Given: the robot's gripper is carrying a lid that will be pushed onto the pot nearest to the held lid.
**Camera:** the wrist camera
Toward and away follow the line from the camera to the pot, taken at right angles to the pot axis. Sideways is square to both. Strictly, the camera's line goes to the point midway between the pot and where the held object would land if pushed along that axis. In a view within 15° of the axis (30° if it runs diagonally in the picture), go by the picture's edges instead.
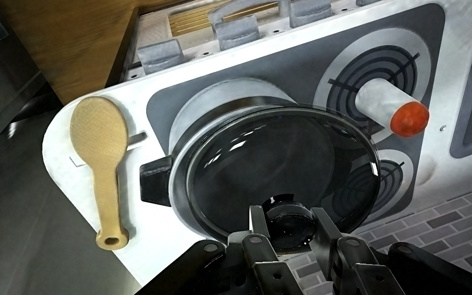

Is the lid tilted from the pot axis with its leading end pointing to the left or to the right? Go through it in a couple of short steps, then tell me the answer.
Leading end at x=280, y=186
30 mm back along its center line: x=287, y=225
If it were straight, that would be at x=299, y=221
The difference has a component of 12.6 px to the left
At about 1.83 px/mm, that's 12.6 / 1.83 = 6.9 mm
Its tail end leans asin(6.9 / 30) = 13° that way, so its leading end points to the right
So: right
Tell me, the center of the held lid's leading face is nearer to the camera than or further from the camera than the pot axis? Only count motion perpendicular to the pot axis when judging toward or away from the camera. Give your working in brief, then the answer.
Leading end at x=280, y=186, pot at x=256, y=184
Gap along the axis ≈ 24.6 mm
Pushed straight on, it lands at x=267, y=163
Its miss has a component of 14.1 px nearer to the camera
Scale that way ≈ 1.04 px/mm
Offset = 14.1 / 1.04 = 13.6 mm
So: nearer
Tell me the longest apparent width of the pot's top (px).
174 px
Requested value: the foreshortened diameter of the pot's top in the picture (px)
127 px
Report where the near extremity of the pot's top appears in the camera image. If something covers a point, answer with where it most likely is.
x=220, y=118
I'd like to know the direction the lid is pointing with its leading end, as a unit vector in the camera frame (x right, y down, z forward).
[-0.01, -0.60, 0.80]
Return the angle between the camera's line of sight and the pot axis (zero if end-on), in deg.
44 degrees
